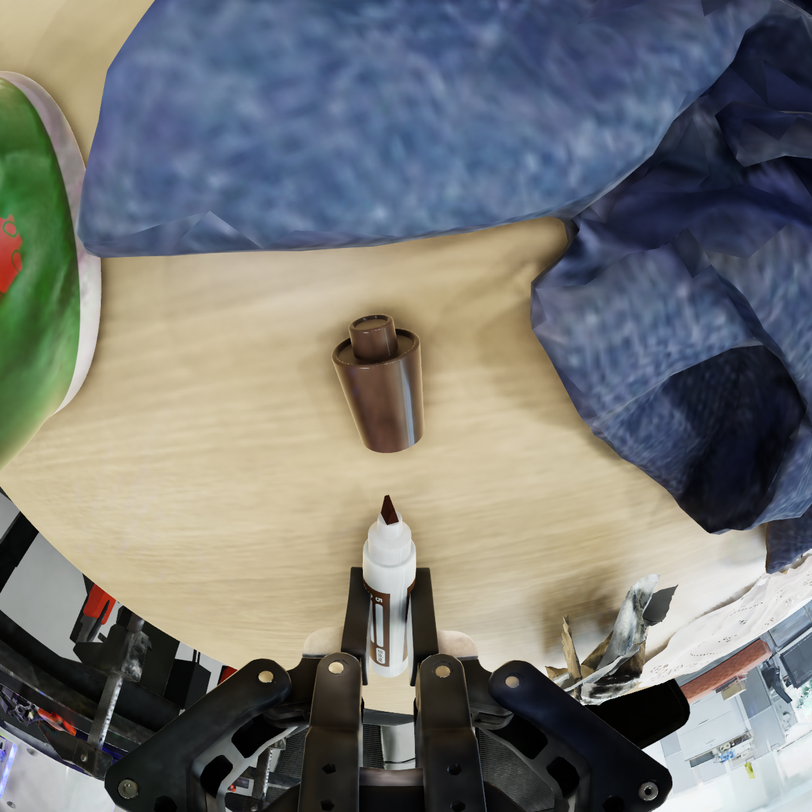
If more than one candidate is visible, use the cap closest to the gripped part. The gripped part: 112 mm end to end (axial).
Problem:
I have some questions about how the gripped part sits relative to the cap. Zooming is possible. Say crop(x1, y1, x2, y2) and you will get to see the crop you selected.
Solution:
crop(250, 400, 490, 640)
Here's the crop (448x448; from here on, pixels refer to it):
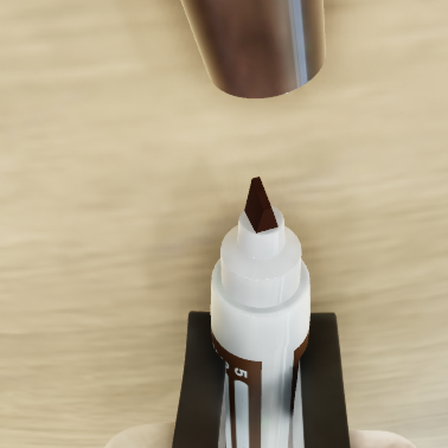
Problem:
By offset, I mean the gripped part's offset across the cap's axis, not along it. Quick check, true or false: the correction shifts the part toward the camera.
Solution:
False
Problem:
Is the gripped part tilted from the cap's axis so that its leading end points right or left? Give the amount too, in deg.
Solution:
Right, 10°
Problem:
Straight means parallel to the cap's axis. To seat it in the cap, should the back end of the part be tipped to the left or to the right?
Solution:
right
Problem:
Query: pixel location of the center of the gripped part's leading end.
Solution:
[260, 185]
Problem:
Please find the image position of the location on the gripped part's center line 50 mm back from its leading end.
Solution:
[258, 366]
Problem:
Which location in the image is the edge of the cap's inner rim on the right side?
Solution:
[319, 48]
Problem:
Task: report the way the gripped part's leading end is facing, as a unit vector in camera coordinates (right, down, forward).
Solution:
[0.04, -0.85, -0.53]
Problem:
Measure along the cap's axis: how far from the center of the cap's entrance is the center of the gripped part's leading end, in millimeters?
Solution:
19.5 mm
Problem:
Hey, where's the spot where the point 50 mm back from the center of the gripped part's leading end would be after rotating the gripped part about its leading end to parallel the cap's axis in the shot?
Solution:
[306, 360]
